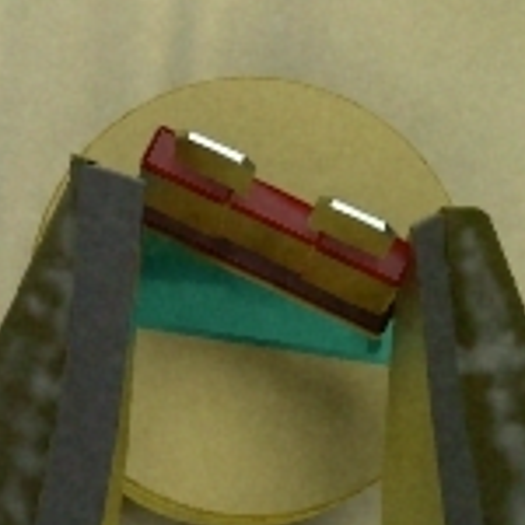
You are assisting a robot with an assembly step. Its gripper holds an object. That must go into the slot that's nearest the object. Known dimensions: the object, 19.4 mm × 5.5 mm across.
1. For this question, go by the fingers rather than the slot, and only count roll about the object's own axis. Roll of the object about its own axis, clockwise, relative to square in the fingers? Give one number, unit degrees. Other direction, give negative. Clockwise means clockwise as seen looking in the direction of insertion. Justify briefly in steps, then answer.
Across its lower end, its midline runs from (137, 182) to (396, 306)
Square in the fingers, that would run from (123, 232) to (408, 256)
So it's rolled about 21° clockwise
Answer: 21
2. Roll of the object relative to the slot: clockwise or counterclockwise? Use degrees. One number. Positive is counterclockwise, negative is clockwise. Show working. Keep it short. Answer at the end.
Across its lower end, its midline runs from (137, 182) to (396, 306)
Matched to the slot, that would run from (124, 222) to (407, 266)
So it's rolled about 17° clockwise
Answer: -17
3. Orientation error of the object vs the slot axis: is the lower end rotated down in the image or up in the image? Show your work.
Lower end at (266, 244)
10 mm back along its center line: (276, 213)
If it were straight, that would be at (277, 218)
The difference has a component of 4.7 px up in the image
At about 15.58 px/mm, that's 4.7 / 15.58 = 0.3 mm
Its top leans asin(0.3 / 10) = 2° that way, so its lower end points down in the image
Answer: down
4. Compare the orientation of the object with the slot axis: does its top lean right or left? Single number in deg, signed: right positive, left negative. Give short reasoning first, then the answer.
Lower end at (266, 244)
10 mm back along its center line: (276, 213)
If it were straight, that would be at (277, 218)
The difference has a component of 0.6 px left
At about 15.8 px/mm, that's 0.6 / 15.8 = 0.0 mm
Its top leans asin(0.0 / 10) = 0° that way
Answer: 0
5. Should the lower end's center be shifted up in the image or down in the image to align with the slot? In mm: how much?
0.0 mm
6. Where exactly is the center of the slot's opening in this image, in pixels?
(253, 292)
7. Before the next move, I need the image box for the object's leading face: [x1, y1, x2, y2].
[119, 147, 412, 342]
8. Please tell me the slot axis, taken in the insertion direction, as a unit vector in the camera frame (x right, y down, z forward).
[-0.10, 0.20, 0.98]
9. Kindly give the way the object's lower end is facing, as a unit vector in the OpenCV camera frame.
[-0.10, 0.23, 0.97]
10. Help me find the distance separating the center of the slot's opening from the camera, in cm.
17.4 cm
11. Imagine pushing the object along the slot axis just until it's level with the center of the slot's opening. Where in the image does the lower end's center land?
(247, 292)
